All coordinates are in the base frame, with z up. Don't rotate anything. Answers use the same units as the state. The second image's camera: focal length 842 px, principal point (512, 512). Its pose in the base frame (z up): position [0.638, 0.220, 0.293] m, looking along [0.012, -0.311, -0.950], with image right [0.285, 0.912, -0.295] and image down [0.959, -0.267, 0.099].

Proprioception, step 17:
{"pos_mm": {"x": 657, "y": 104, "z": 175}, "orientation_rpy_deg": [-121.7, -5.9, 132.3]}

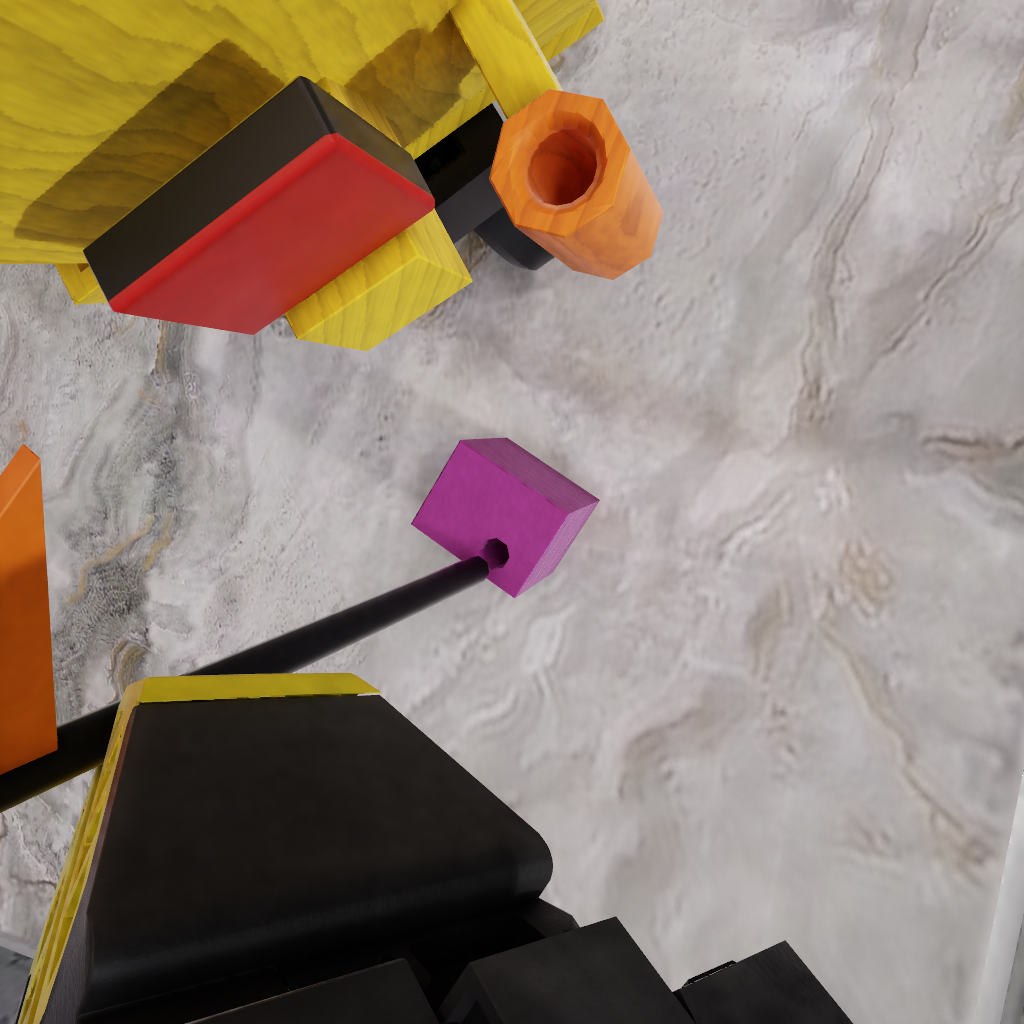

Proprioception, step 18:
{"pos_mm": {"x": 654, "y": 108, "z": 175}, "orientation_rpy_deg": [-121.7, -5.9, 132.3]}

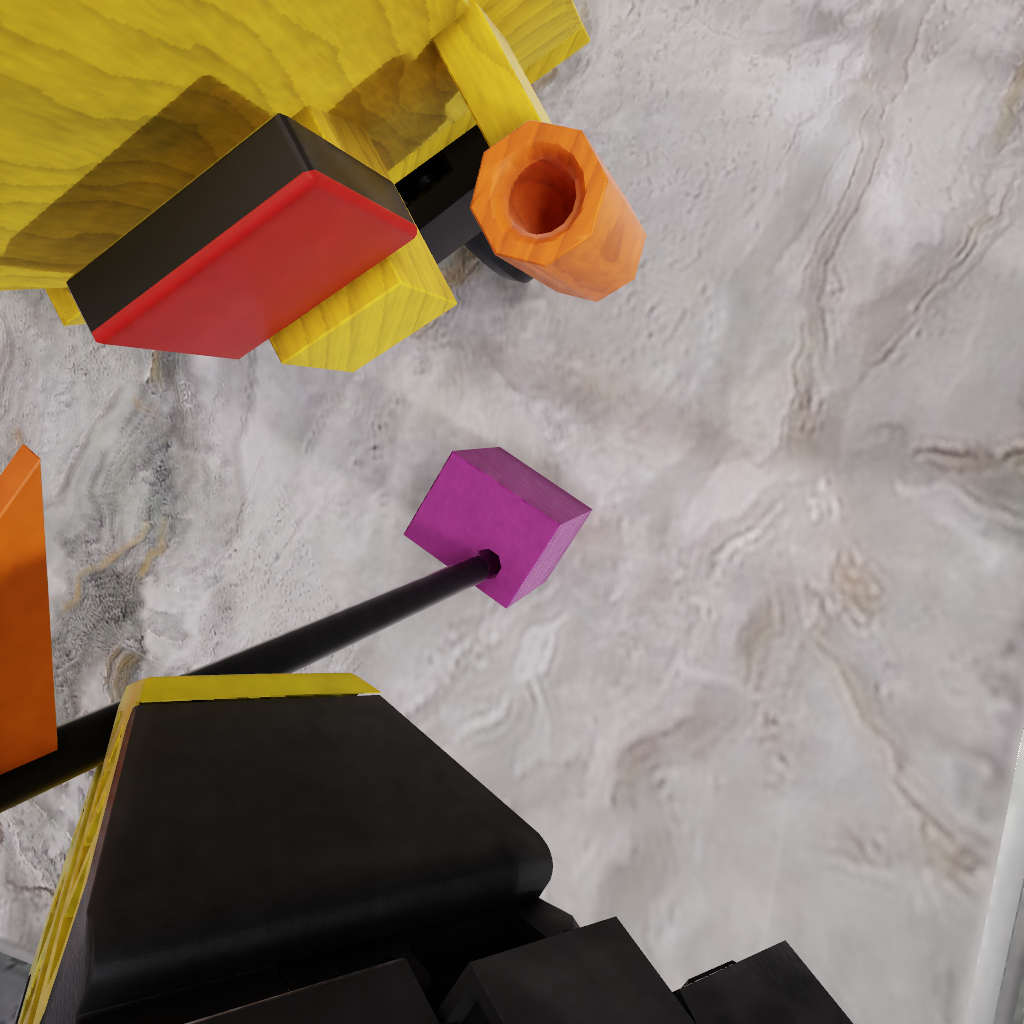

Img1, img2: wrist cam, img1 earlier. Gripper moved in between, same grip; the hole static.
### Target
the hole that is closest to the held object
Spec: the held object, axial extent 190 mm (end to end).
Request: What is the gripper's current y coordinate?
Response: 108
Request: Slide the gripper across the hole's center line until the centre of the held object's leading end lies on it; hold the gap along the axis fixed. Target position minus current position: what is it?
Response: {"x": 0, "y": 2, "z": 0}
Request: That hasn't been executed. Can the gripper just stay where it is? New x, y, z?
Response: {"x": 654, "y": 108, "z": 175}
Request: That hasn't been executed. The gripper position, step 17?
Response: {"x": 657, "y": 104, "z": 175}
